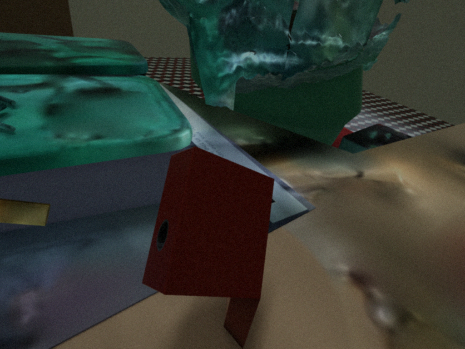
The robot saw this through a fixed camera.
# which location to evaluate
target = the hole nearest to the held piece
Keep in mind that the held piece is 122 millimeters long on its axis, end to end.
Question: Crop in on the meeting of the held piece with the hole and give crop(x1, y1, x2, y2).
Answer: crop(0, 59, 290, 349)
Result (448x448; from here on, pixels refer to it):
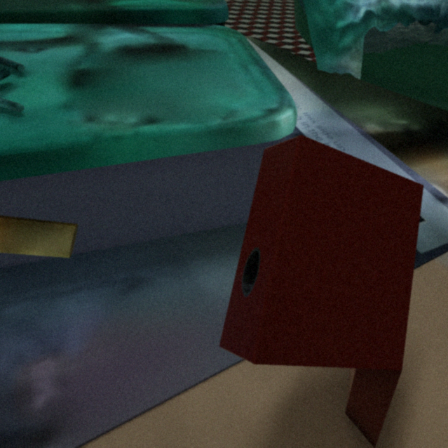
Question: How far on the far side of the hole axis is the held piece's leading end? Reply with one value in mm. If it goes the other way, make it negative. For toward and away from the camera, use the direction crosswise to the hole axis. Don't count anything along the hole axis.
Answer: 1
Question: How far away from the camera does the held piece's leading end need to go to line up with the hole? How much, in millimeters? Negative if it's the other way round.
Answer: -1
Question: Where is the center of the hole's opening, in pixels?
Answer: [250, 271]
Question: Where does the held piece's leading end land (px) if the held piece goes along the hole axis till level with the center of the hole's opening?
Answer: [249, 271]
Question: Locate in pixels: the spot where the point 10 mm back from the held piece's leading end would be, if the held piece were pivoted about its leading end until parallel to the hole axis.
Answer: [11, 229]
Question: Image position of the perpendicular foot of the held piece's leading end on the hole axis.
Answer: [75, 240]
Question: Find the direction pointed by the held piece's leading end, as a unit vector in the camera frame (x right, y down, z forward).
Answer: [0.81, 0.20, 0.55]
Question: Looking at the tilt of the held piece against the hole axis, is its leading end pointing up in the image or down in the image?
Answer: up
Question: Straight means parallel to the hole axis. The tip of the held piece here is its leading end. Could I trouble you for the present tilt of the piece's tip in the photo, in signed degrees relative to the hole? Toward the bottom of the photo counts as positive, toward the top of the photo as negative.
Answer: -5°
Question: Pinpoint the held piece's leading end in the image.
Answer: [75, 241]
